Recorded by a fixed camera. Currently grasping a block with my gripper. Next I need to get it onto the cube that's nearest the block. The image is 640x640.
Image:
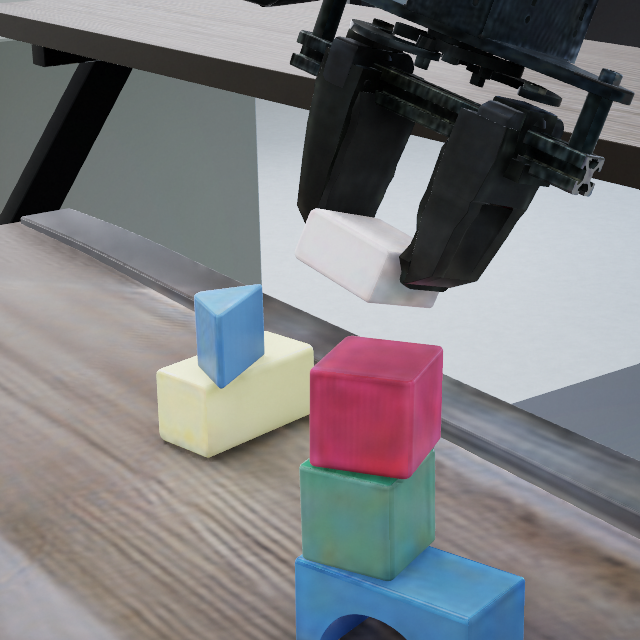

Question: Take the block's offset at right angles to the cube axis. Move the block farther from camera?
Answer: No
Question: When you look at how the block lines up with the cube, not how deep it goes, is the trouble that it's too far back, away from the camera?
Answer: Yes
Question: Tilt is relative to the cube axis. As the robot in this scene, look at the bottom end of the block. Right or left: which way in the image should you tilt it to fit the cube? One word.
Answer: right
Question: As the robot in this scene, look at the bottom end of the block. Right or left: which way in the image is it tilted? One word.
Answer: left
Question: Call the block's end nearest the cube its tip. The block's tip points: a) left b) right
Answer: a
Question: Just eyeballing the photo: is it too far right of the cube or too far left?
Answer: It's too far left.
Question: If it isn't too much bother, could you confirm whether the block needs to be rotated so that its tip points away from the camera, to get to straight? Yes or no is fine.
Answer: Yes
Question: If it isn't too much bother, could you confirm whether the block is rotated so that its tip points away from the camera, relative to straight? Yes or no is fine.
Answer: No
